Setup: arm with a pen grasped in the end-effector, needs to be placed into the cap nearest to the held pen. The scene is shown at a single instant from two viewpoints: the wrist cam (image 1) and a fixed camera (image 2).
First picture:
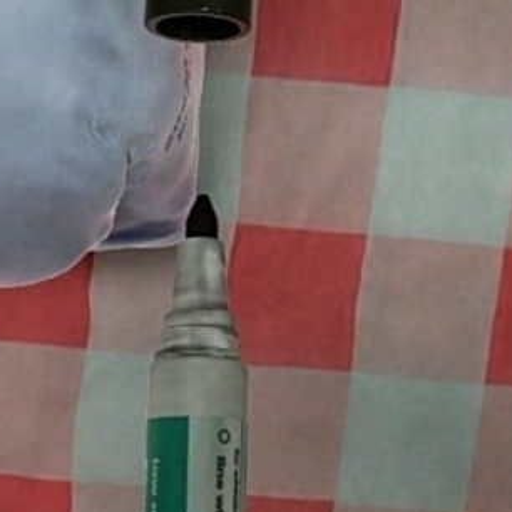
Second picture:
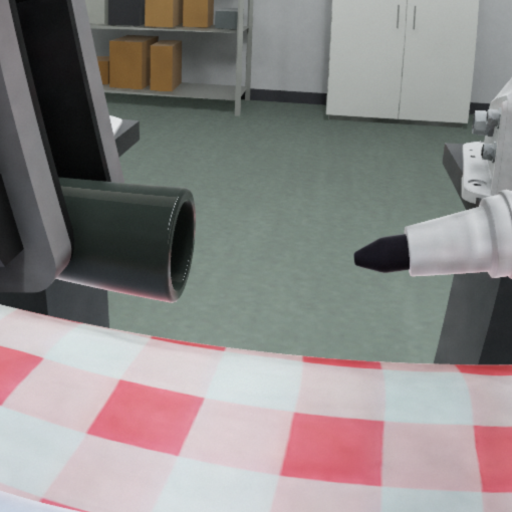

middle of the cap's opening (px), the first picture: [197, 28]
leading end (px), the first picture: [202, 195]
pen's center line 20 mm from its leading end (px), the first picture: [199, 323]
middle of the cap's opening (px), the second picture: [182, 245]
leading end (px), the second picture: [354, 259]
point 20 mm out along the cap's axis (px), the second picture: [326, 261]
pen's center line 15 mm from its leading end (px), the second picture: [459, 243]
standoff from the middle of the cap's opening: 23.9 mm
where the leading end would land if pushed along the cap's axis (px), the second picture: [186, 242]
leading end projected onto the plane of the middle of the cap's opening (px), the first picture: [210, 29]
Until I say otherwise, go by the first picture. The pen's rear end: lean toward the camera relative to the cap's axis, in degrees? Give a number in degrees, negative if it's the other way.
12.7
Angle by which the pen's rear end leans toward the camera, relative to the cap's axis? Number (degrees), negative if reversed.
12.7
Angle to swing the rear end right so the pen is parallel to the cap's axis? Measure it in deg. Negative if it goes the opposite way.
-1.2
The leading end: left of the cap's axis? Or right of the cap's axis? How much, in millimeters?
2.0 mm right
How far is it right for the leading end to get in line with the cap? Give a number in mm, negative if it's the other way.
-2.0
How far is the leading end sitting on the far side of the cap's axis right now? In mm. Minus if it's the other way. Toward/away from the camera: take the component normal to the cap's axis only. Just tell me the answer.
0.4
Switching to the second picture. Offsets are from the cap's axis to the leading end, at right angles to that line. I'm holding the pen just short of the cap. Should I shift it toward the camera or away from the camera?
I should shift it toward the camera.
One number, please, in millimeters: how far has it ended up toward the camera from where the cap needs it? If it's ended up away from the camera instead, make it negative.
-1.9 mm
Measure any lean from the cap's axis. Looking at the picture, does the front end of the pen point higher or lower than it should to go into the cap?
lower
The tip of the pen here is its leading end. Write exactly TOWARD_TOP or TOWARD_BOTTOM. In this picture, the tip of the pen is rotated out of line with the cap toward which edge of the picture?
TOWARD_BOTTOM
